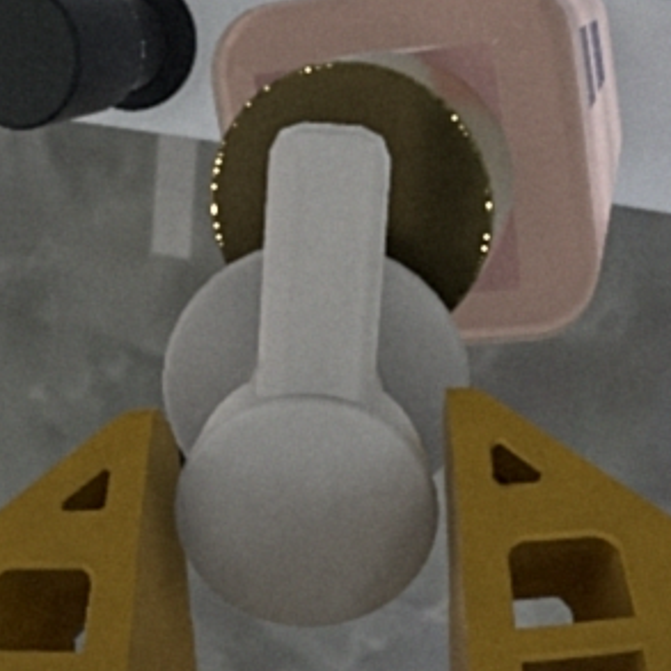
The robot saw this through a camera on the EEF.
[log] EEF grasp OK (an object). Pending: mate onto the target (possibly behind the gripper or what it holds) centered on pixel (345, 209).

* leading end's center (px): (316, 387)
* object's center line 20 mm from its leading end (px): (311, 448)
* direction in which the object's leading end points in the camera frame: [0.05, -0.23, 0.97]
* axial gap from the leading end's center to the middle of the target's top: 8 mm
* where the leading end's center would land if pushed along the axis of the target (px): (332, 368)
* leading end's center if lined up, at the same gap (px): (328, 221)
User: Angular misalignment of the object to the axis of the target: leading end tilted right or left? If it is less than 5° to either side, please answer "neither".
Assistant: left
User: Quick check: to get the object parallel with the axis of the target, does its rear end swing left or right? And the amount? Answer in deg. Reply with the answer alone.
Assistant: 16° left
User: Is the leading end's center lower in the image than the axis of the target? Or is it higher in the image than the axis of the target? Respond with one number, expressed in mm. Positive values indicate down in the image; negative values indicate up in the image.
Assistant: +23
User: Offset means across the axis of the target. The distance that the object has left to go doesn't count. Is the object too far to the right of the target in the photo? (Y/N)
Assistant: N
